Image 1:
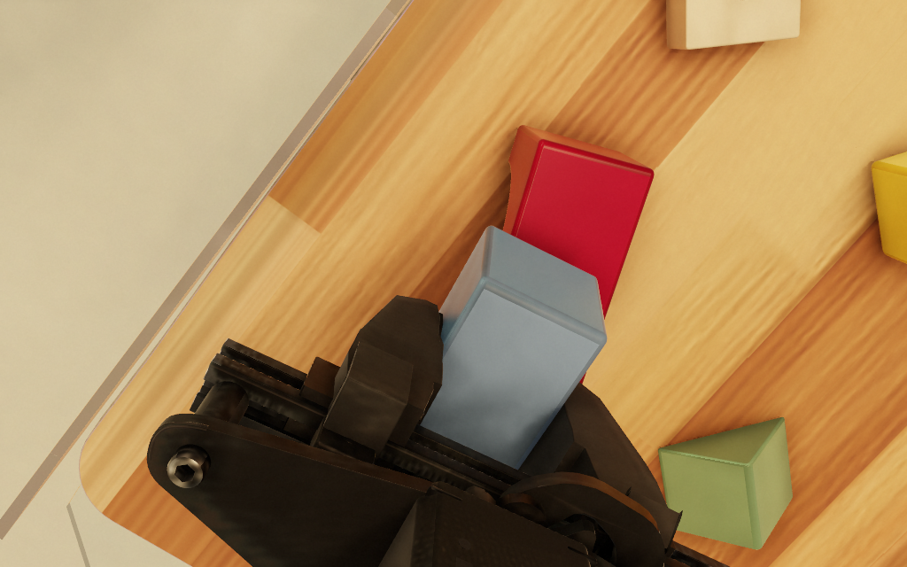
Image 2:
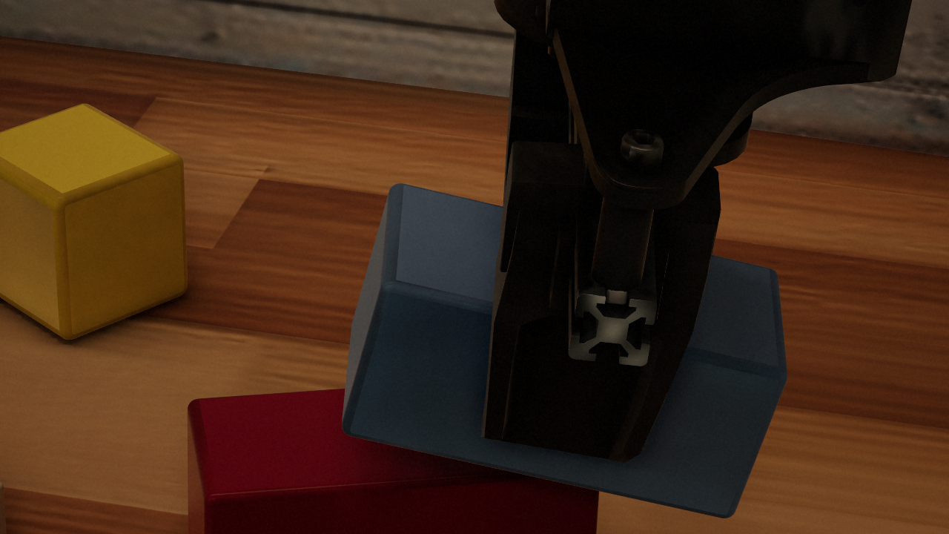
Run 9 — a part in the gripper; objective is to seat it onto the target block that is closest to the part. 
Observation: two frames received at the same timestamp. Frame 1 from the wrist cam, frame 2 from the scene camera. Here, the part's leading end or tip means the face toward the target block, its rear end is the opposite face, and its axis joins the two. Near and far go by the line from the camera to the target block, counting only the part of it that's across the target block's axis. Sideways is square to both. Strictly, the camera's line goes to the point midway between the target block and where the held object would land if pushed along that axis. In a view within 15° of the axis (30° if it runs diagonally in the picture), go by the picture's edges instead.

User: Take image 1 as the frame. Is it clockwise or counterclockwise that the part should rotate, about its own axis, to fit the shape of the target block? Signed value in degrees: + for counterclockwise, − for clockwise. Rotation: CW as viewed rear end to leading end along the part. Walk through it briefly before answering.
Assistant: Across its leading end, its midline runs from [429, 326] to [533, 375]
Matched to the target block, that would run from [425, 335] to [537, 367]
So it's rolled about 11° clockwise
Answer: 11
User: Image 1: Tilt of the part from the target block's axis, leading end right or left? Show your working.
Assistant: Leading end at [481, 351]
20 mm back along its center line: [476, 400]
If it were straight, that would be at [495, 386]
The difference has a component of 23.1 px left
At about 4.74 px/mm, that's 23.1 / 4.74 = 4.9 mm
Its rear end leans asin(4.9 / 20) = 14° that way, so its leading end points right
Answer: Right
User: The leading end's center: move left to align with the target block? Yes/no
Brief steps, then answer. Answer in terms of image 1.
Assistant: Leading end at [481, 351], target block at [560, 276]
Gap along the axis ≈ 8.8 mm
Pushed straight on, it lands at [476, 337]
Its miss has a component of 103.2 px left
Scale that way ≈ 4.14 px/mm
Offset = 103.2 / 4.14 = 24.9 mm
Answer: No
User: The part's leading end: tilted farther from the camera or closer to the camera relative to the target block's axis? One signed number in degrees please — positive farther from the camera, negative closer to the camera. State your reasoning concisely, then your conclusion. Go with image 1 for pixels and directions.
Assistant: Leading end at [481, 351]
20 mm back along its center line: [476, 400]
If it were straight, that would be at [495, 386]
The difference has a component of 4.7 px farther from the camera
At about 4.33 px/mm, that's 4.7 / 4.33 = 1.1 mm
Its rear end leans asin(1.1 / 20) = 3° that way, so its leading end points closer to the camera
Answer: -3
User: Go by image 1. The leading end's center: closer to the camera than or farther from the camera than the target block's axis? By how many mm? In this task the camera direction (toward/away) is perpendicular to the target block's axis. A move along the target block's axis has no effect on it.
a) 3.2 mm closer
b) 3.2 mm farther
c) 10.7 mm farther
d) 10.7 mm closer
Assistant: b
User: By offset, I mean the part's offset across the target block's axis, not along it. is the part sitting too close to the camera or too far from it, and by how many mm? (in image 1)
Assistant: too far from the camera, 3.2 mm
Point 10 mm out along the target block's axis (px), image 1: [570, 288]
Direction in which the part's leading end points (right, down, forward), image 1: [0.09, -0.45, 0.89]
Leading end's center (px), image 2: [538, 424]
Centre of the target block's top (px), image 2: [390, 431]
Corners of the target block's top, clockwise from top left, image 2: [185, 396], [564, 368], [602, 467], [204, 498]
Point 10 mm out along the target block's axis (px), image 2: [391, 375]
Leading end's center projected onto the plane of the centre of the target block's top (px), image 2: [536, 474]
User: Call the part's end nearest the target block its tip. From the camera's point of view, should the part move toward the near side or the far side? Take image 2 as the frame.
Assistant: Toward the far side.
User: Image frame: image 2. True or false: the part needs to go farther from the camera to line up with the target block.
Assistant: True
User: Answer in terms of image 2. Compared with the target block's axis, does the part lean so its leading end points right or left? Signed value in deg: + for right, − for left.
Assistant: -13
